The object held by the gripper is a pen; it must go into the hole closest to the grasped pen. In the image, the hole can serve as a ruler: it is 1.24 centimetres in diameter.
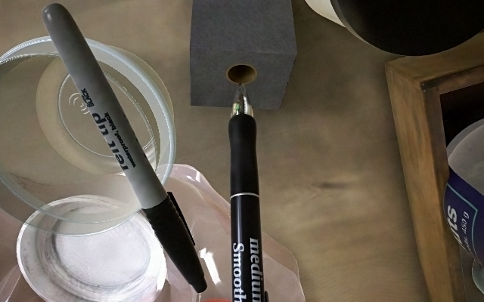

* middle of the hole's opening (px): [241, 74]
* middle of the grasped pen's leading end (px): [240, 84]
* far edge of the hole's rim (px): [241, 83]
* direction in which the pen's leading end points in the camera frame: [-0.03, -0.89, 0.45]
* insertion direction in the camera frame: [-0.02, -0.86, 0.50]
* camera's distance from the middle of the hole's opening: 18.1 cm
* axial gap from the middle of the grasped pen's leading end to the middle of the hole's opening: 8.2 mm
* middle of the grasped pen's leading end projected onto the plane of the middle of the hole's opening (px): [240, 70]

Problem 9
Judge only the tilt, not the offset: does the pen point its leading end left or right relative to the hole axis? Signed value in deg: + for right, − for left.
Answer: -1

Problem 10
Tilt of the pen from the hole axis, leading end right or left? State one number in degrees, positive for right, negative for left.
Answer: -1

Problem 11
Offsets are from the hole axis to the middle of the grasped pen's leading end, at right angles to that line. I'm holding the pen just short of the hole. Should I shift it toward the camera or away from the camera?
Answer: I should shift it away from the camera.

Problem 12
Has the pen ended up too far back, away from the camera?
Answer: No

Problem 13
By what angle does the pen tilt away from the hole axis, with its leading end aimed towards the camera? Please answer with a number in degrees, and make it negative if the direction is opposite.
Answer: 3

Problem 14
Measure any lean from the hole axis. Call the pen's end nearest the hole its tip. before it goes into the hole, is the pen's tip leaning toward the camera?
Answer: yes
